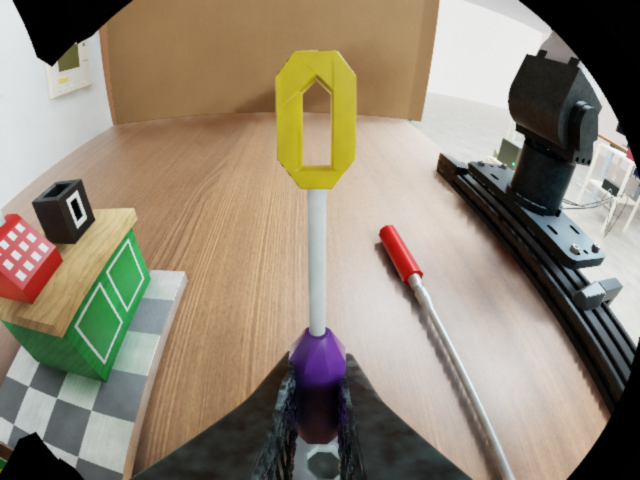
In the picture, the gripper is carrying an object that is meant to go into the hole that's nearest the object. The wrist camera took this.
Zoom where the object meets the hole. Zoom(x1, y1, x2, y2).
zoom(260, 290, 450, 480)
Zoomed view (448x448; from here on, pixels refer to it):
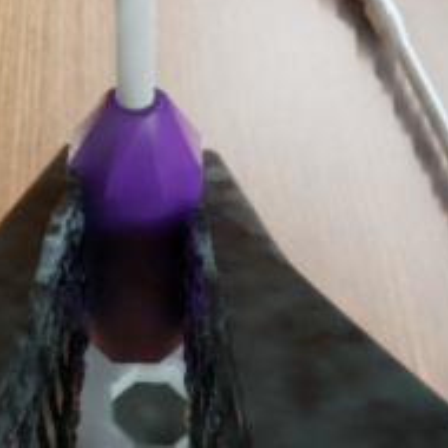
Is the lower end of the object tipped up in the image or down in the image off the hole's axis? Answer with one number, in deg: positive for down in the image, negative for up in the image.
+15
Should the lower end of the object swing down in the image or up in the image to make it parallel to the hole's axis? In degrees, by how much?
Up, 15°
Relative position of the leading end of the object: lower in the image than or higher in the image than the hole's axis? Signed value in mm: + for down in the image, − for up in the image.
-6.3
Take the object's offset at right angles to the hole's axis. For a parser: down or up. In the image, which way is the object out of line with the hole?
up
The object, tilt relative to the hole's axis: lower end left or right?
Right
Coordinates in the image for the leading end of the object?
(137, 328)
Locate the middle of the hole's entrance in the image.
(155, 404)
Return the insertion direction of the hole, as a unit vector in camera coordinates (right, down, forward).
[-0.05, 0.80, 0.60]
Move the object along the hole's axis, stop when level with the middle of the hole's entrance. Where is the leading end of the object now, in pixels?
(129, 373)
